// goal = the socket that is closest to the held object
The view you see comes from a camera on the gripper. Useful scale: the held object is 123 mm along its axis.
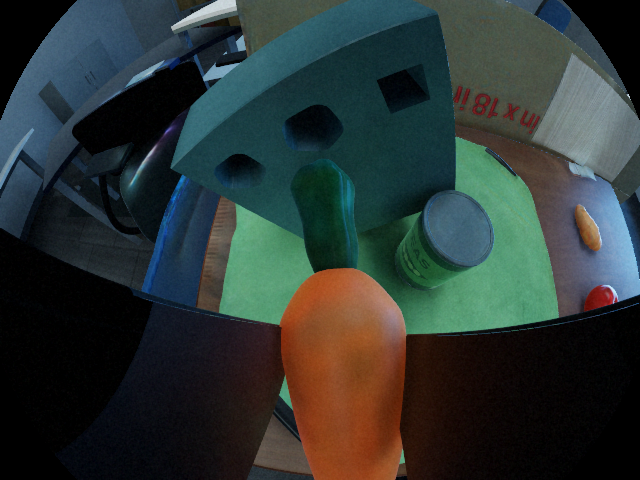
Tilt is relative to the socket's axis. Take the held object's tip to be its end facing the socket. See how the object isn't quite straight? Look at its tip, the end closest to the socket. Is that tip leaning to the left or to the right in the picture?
Right
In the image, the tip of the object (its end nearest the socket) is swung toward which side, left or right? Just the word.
right
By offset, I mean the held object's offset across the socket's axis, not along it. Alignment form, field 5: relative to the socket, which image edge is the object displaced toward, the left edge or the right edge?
Left edge
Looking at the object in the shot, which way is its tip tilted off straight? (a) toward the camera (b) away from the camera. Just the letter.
a
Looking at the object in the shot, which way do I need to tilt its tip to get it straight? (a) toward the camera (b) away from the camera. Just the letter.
b
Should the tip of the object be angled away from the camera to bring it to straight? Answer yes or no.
yes
